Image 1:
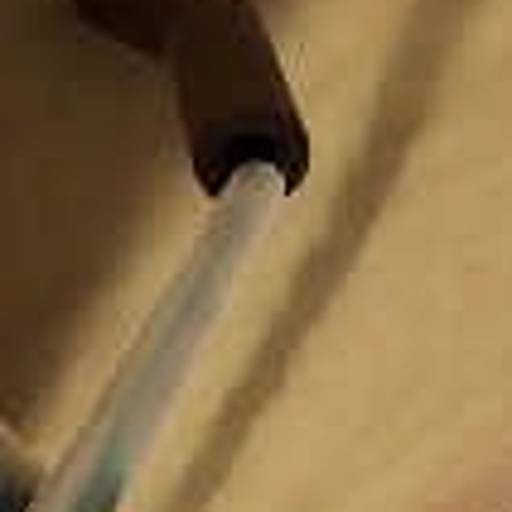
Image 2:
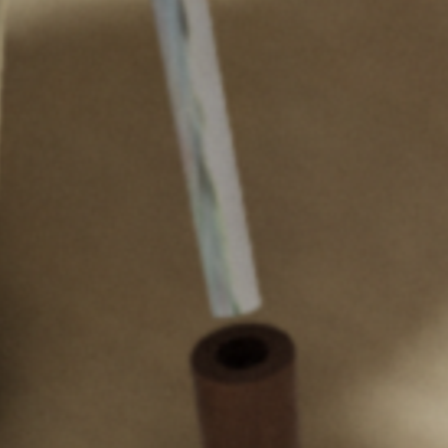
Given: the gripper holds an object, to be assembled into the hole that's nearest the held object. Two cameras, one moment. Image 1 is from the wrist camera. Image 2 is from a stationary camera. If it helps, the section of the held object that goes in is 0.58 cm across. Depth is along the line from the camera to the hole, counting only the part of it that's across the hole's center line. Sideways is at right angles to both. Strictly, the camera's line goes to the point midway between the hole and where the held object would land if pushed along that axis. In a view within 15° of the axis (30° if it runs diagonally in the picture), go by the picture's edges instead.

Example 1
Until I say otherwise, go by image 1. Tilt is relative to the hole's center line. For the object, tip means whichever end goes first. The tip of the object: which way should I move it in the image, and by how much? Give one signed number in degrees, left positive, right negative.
16°

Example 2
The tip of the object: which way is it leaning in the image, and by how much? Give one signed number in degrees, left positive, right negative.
-16°

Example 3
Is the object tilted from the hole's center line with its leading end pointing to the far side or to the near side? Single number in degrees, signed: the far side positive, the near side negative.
12
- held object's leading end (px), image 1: (258, 186)
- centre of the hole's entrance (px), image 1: (252, 159)
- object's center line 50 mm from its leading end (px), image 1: (149, 381)
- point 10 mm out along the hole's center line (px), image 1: (265, 199)
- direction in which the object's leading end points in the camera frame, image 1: [0.34, -0.41, 0.85]
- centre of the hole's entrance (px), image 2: (242, 352)
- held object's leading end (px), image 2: (236, 309)
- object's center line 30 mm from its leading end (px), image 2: (187, 47)
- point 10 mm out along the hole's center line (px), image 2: (235, 284)
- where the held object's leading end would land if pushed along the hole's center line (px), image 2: (240, 352)
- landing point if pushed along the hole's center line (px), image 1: (250, 160)

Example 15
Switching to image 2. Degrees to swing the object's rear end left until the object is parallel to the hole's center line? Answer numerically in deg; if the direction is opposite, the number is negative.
-5

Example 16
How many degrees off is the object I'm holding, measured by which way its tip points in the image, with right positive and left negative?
5°
